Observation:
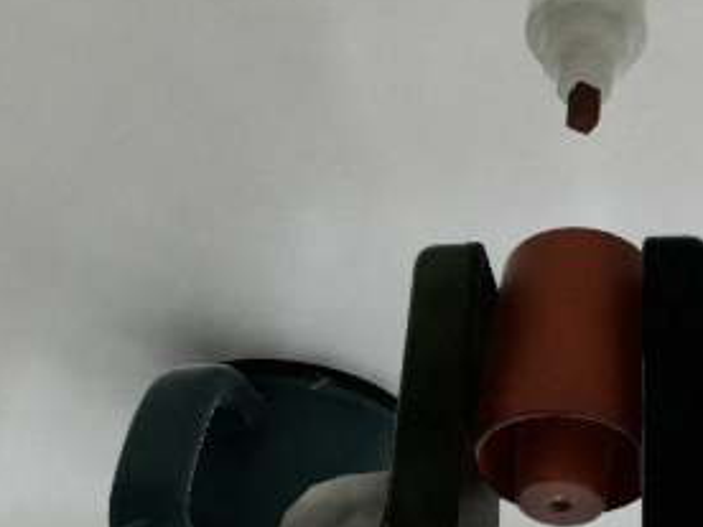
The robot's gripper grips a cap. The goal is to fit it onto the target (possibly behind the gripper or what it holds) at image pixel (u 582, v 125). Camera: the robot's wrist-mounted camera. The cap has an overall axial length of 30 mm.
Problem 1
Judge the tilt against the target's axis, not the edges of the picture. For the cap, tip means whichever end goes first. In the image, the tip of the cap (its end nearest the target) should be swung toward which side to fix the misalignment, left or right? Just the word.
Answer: left

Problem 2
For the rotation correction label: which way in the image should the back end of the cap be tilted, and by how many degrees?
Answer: Right, 2°

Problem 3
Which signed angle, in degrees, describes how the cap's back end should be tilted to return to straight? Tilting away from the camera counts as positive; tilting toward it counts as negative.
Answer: +7°

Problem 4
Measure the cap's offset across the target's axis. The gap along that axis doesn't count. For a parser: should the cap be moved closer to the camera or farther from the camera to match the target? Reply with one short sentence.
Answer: It should be moved farther from the camera.

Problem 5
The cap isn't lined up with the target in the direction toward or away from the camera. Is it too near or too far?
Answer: Too near
